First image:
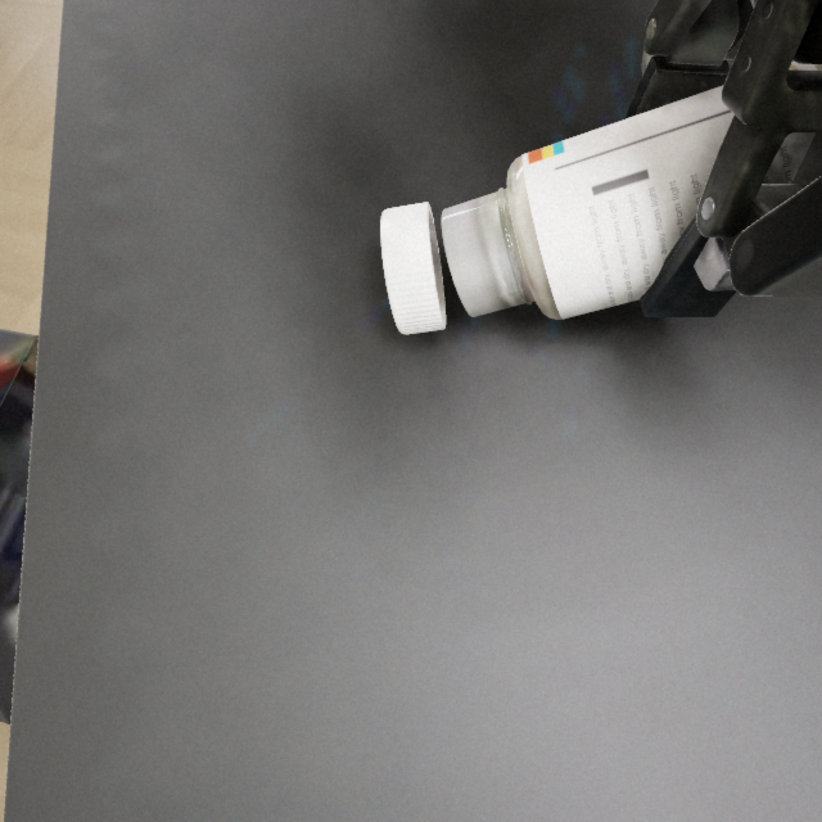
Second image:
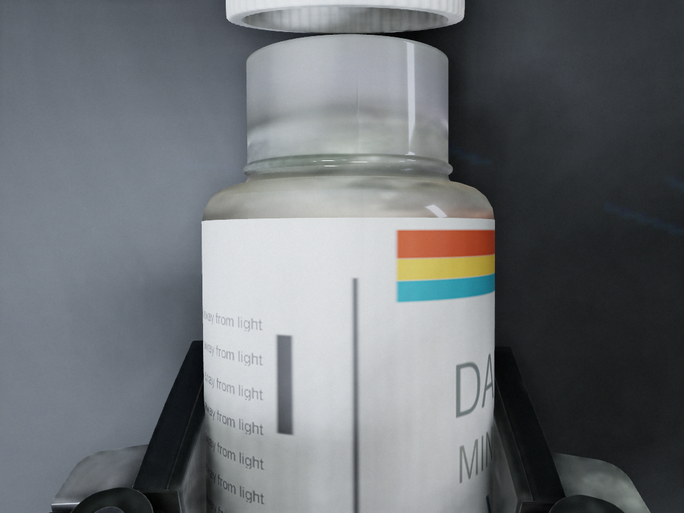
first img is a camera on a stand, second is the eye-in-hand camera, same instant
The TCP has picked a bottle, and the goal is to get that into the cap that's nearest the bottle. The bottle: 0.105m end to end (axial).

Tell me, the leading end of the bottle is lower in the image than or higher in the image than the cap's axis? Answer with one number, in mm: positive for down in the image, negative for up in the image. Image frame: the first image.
0.2
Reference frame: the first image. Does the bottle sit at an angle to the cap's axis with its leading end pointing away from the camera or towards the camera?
away
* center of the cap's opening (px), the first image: (437, 266)
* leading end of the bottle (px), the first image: (460, 263)
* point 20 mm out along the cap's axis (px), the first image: (500, 257)
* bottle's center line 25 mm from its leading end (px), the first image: (537, 240)
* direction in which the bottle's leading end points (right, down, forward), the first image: [-0.92, 0.21, 0.32]
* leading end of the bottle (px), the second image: (347, 66)
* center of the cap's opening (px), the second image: (345, 21)
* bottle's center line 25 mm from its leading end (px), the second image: (347, 210)
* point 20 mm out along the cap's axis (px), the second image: (345, 141)
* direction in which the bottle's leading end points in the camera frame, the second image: [-0.01, -1.00, -0.04]
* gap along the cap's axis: 7.3 mm
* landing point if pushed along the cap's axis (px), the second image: (347, 22)
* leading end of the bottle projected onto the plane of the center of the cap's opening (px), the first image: (437, 267)
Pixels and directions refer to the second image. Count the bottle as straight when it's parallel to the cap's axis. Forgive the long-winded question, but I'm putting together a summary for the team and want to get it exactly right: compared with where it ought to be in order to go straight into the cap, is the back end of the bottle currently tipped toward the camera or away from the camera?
Toward
